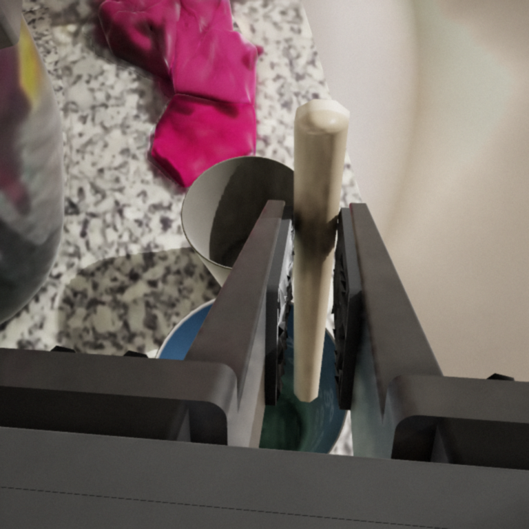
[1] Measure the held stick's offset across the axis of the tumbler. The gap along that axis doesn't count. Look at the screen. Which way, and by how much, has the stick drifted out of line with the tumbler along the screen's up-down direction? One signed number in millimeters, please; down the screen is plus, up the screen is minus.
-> +3 mm

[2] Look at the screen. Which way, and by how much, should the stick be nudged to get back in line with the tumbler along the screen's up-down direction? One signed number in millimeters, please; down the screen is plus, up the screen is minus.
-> -3 mm

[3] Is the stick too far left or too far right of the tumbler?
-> right

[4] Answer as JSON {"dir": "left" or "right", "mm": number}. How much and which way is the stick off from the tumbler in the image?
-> {"dir": "right", "mm": 25}

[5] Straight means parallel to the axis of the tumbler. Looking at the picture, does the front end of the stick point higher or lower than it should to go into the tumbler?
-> lower

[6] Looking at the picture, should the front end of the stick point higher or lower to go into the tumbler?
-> higher
